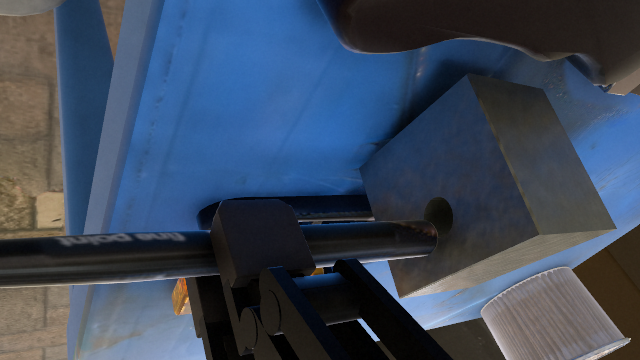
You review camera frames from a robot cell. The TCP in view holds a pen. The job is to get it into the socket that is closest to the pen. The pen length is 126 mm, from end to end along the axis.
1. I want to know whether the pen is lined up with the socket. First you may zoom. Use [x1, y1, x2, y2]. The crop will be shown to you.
[290, 140, 480, 330]
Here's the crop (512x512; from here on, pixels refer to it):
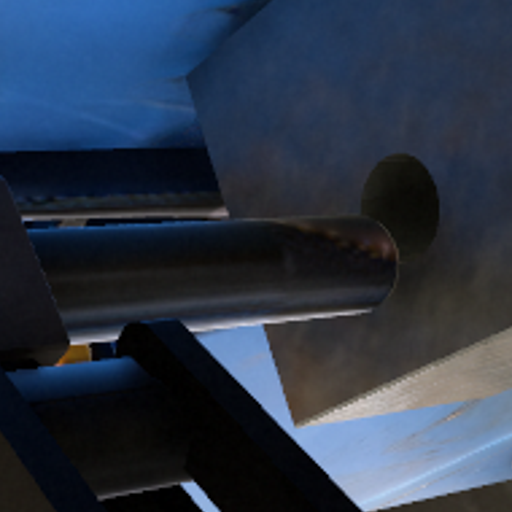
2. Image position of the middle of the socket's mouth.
[398, 207]
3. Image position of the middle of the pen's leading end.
[370, 262]
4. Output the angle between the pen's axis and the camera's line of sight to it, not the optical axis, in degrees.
44°
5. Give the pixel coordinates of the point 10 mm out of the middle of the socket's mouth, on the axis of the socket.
[334, 210]
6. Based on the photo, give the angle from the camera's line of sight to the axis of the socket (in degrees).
43°
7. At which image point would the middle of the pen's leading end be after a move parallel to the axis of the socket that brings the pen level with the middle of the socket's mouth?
[385, 261]
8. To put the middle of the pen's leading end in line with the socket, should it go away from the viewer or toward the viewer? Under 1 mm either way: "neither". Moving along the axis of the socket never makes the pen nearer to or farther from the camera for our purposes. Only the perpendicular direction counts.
Toward
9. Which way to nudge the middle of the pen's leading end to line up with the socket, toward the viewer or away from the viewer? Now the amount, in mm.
Toward, 2.6 mm
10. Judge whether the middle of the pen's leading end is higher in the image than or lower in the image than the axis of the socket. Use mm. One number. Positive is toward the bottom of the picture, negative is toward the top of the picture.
6.0
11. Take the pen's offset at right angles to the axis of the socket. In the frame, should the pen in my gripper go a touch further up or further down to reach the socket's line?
up
